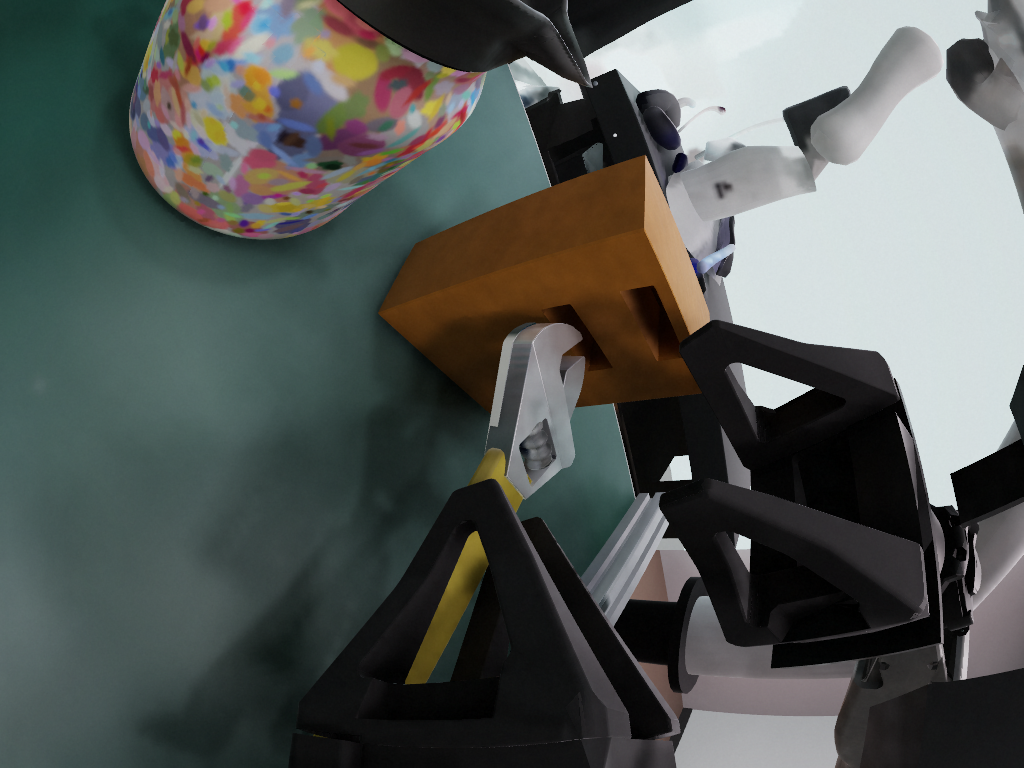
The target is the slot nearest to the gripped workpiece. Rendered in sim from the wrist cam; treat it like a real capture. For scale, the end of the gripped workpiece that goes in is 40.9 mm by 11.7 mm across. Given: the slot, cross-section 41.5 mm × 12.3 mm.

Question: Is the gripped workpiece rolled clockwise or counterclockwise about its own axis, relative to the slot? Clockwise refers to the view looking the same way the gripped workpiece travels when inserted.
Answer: clockwise
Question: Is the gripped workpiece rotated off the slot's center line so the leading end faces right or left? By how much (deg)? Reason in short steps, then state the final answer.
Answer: Leading end at [570, 332]
50 mm back along its center line: [512, 438]
If it were straight, that would be at [545, 452]
The difference has a component of 34.4 px left
At about 3.09 px/mm, that's 34.4 / 3.09 = 11.1 mm
Its rear end leans asin(11.1 / 50) = 13° that way, so its leading end points right
=> 13° right
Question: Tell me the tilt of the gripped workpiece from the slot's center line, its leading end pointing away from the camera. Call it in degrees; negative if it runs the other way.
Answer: 3
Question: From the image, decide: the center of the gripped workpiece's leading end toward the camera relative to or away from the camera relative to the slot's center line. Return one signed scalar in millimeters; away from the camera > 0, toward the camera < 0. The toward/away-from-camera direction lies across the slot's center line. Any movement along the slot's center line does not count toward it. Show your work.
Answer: Leading end at [570, 332], slot at [579, 340]
Gap along the axis ≈ 2.3 mm
Pushed straight in, it lands at [570, 328]
Its miss has a component of 10.6 px toward the camera
Scale that way ≈ 1.58 px/mm
Offset = 10.6 / 1.58 = 6.7 mm
=> -6.7
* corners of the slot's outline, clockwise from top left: [540, 309], [569, 303], [613, 367], [587, 371]
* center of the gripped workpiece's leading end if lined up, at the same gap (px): [578, 345]
